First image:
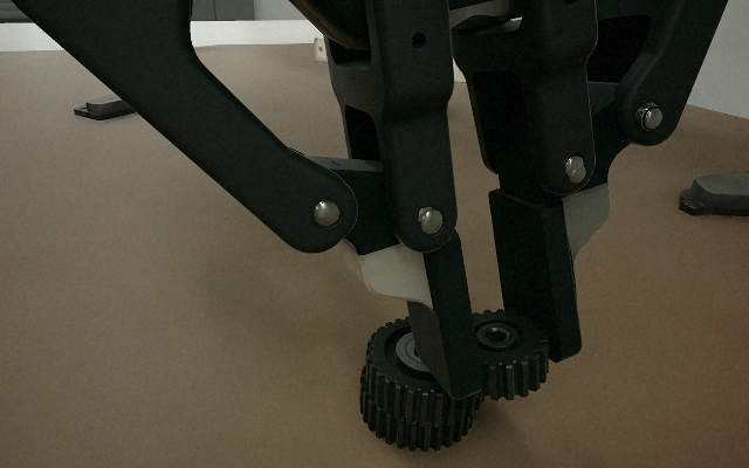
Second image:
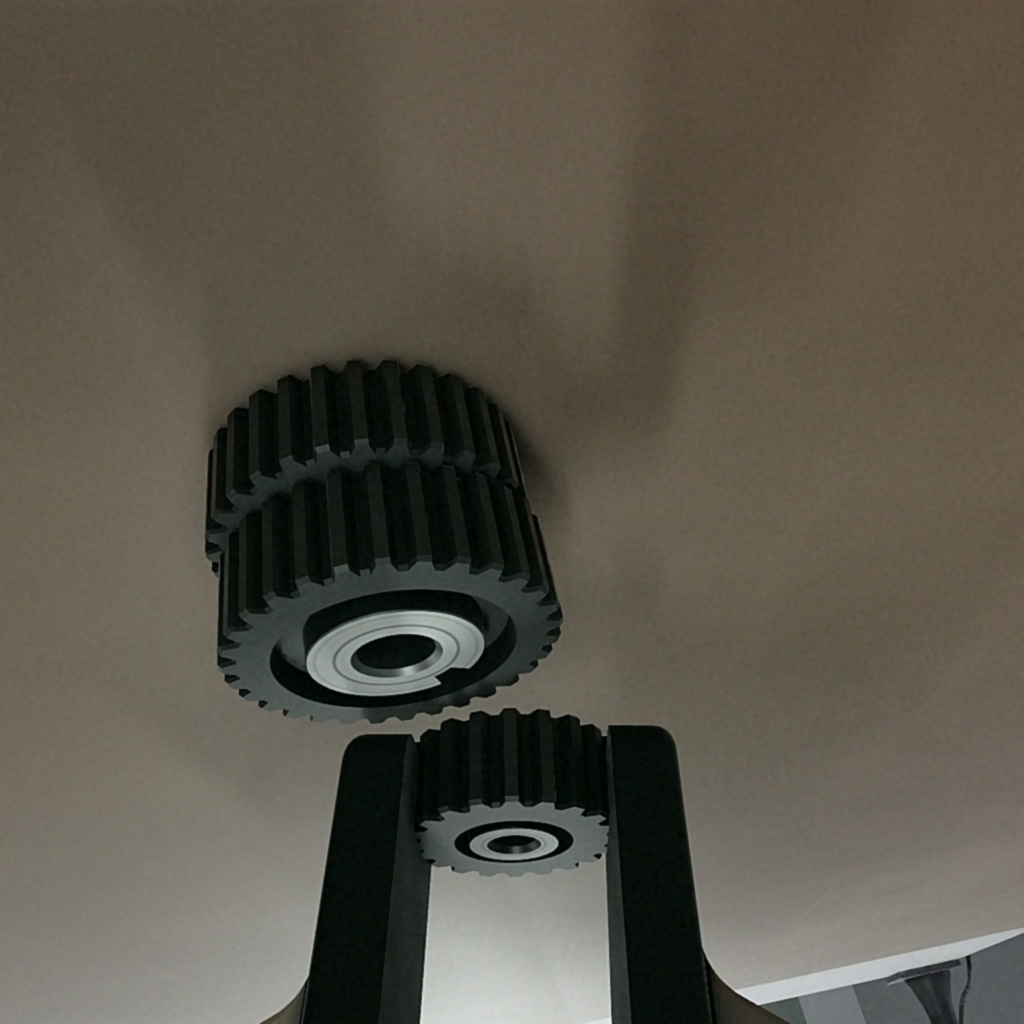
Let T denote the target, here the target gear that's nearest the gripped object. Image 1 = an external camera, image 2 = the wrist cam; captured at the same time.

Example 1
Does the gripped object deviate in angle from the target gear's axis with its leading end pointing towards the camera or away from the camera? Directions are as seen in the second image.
Away
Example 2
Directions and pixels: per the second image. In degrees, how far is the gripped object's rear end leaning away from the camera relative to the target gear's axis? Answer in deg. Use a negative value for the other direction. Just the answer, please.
-4.8
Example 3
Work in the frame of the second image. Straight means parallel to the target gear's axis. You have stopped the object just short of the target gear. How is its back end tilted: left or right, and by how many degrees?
Left, 8.7°
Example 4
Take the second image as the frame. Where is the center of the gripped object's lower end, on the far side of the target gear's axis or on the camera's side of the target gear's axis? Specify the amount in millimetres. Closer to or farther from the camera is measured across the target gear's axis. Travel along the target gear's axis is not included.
Far side, 17.4 mm
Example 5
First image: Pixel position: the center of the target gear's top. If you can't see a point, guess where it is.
x=427, y=349
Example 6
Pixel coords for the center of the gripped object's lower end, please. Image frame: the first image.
x=498, y=368
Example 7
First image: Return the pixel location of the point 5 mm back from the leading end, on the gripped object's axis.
x=497, y=351
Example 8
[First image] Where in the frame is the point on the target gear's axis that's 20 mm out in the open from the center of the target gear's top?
x=433, y=284
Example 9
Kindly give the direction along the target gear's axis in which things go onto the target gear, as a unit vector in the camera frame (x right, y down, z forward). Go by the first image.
[-0.02, 0.90, 0.44]
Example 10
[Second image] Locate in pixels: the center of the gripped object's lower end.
x=511, y=754
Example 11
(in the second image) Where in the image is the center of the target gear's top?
x=396, y=656
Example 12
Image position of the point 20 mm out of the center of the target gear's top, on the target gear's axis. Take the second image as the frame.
x=420, y=875
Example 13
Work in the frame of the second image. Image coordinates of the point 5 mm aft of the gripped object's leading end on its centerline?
x=512, y=799
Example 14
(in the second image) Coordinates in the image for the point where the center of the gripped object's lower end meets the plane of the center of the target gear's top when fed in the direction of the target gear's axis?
x=503, y=710
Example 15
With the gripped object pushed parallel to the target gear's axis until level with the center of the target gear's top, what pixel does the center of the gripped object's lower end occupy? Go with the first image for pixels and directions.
x=496, y=385
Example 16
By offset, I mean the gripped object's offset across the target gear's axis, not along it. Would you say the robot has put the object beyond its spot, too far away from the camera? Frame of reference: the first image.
No
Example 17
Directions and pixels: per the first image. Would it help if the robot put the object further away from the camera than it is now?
Yes
